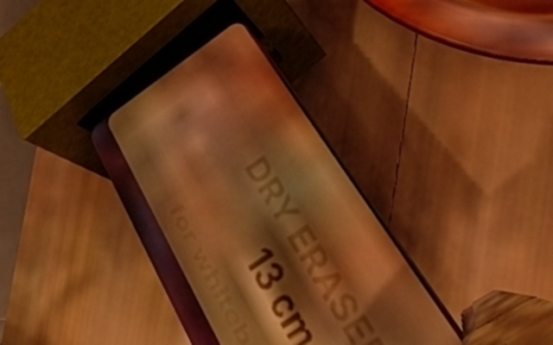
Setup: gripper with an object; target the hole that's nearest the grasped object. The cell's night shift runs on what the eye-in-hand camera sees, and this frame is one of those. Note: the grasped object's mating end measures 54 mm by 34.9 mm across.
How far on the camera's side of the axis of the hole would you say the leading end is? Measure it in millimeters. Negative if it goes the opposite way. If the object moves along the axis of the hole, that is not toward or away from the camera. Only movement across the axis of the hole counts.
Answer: 0.5
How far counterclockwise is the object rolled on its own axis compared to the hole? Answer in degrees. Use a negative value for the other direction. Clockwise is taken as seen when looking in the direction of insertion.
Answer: -3.8
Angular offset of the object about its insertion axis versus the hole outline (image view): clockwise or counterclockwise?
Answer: clockwise
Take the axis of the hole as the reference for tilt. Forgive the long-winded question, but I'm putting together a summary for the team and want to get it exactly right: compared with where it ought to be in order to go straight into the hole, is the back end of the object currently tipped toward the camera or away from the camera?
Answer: Away
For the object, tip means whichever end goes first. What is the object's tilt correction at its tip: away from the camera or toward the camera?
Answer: The tip needs 7.6° away from the camera.
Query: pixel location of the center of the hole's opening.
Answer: [186, 89]
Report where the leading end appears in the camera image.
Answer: [189, 97]
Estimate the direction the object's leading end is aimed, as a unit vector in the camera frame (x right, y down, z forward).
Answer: [-0.49, -0.78, 0.39]
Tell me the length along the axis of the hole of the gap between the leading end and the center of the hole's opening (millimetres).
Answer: 3.7 mm
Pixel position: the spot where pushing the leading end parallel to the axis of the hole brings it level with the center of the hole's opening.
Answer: [184, 89]
